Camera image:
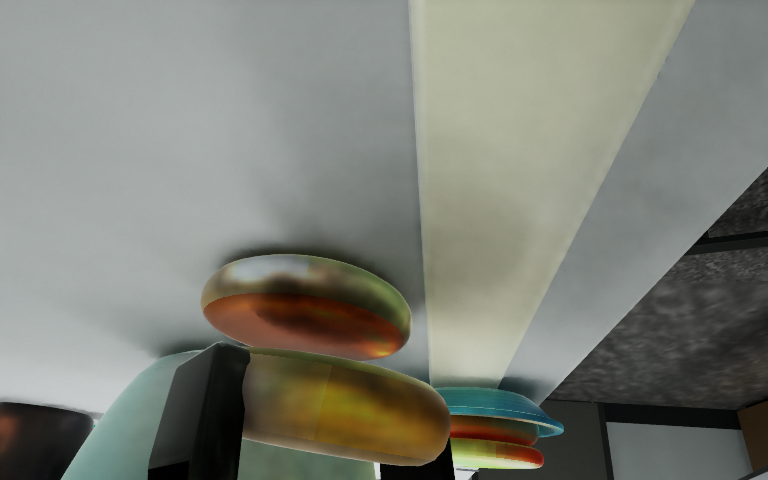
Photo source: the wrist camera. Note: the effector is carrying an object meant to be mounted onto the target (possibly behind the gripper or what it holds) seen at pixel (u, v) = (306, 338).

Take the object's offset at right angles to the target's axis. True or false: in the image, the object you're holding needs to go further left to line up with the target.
True

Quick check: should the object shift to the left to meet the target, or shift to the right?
It should shift to the left.

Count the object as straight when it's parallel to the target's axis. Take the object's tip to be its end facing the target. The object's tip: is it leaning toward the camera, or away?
toward

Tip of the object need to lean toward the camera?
No

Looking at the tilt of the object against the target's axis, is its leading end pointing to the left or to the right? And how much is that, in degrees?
right, 5°

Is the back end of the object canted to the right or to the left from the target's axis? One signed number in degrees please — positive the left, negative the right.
5

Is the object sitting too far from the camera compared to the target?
No

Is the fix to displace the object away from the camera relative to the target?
Yes

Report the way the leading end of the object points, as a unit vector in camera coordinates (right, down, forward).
[0.18, -0.91, 0.38]

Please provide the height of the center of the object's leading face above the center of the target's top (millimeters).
13 mm

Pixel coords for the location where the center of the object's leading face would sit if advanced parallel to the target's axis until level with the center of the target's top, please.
[343, 318]
